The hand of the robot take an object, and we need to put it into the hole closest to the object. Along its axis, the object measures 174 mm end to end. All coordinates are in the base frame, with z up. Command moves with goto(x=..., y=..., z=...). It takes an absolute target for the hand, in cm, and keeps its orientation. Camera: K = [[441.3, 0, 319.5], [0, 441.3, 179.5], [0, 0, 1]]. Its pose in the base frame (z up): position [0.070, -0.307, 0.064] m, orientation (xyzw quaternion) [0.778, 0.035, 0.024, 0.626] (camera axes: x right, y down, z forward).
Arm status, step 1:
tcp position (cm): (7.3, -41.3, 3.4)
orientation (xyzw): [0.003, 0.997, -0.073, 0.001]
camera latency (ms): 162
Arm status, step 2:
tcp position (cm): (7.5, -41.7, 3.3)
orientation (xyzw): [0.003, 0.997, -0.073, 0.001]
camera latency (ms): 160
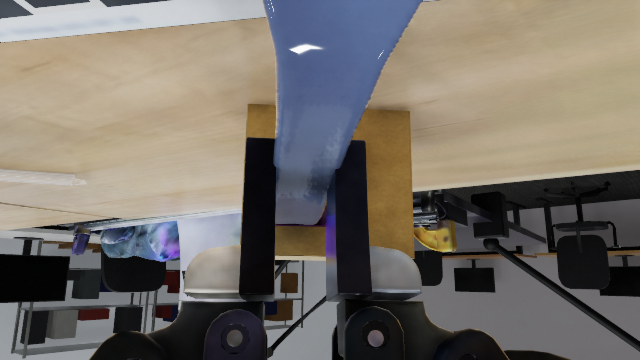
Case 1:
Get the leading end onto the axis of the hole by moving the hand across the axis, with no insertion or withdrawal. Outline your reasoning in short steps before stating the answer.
Now at (7.5, -41.7, 3.3)
Move by (0.1, 0.0, -0.4)
x: 7.5 + 0.1 = 7.6
y: -41.7 + 0.0 = -41.7
z: 3.3 - 0.4 = 2.9
Final answer: goto(x=7.6, y=-41.7, z=2.9)

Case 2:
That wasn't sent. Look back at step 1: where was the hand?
(7.3, -41.3, 3.4)

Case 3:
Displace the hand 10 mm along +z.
goto(x=7.5, y=-41.7, z=4.3)
